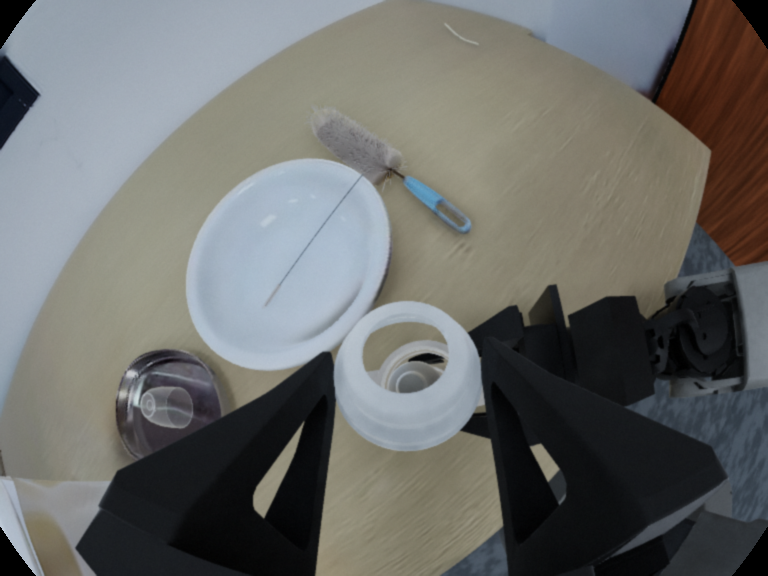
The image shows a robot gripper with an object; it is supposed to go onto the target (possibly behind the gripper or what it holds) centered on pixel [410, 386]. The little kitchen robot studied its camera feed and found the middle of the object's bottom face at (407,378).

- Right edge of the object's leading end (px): (480,376)
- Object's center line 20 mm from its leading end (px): (405,356)
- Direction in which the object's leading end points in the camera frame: [0.10, 0.59, 0.80]
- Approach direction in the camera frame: [0.17, 0.34, 0.92]

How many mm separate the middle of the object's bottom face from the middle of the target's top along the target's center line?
Can't tell exactly from nearly end-on: about 1 to 13 mm. A look from the side would settle it.
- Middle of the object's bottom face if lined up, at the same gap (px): (409,385)
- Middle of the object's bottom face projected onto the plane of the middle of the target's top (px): (409,379)
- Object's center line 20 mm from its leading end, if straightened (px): (401,374)

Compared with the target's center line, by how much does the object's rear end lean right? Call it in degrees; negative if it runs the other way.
4

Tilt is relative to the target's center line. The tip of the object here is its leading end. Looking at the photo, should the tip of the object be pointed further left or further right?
It should be pointed further right.

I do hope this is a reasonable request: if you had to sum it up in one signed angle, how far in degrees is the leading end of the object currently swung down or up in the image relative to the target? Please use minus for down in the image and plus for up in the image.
-16°

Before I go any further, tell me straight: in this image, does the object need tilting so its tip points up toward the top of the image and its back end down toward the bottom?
Yes

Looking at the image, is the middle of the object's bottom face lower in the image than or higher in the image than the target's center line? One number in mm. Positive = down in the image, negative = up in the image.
-2.4

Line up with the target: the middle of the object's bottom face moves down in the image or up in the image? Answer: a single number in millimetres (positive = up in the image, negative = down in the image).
-2.4
